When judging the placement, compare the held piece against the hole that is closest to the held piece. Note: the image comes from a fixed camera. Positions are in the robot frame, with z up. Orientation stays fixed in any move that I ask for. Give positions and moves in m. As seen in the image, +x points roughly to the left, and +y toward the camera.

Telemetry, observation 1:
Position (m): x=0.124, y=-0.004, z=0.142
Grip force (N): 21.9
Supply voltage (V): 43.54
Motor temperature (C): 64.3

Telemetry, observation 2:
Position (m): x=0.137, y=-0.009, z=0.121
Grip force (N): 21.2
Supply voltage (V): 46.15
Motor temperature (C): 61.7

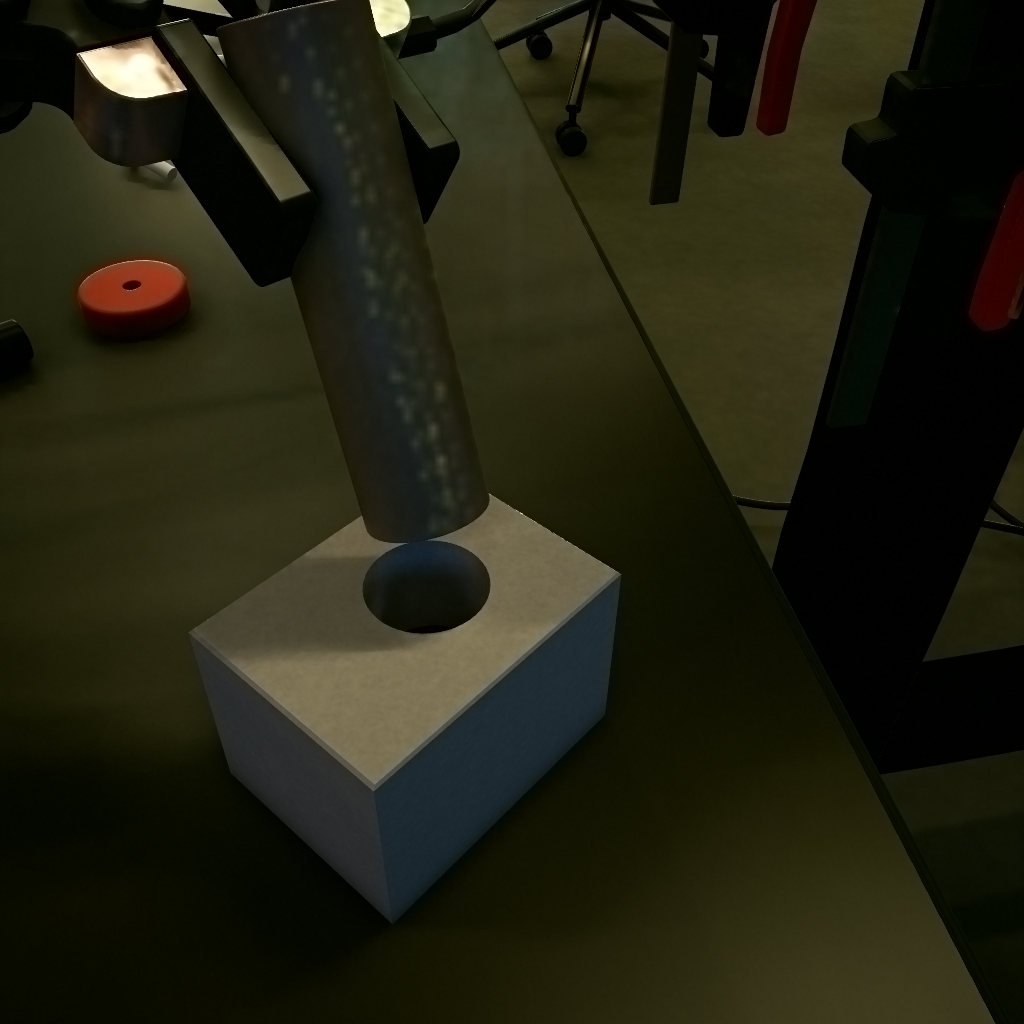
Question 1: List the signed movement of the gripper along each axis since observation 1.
x=0.013, y=-0.005, z=-0.021
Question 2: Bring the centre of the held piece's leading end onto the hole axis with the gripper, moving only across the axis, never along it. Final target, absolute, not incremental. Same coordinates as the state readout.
x=0.138, y=-0.008, z=0.121
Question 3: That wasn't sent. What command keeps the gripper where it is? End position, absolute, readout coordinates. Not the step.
x=0.137, y=-0.009, z=0.121
